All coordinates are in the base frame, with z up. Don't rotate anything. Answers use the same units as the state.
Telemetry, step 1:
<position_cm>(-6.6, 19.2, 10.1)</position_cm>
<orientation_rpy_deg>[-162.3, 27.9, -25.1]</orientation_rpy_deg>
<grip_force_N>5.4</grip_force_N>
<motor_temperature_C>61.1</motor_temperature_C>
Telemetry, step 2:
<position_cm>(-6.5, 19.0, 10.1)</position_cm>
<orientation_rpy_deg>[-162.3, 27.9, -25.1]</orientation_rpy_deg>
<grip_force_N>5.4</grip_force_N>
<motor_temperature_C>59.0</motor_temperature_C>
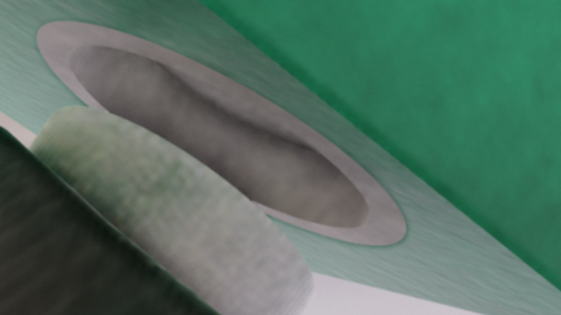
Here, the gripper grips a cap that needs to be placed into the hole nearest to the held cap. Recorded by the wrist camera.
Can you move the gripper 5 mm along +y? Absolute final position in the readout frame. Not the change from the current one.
(-6.5, 19.5, 10.1)

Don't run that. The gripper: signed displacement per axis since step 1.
(0.1, -0.2, 0.0)
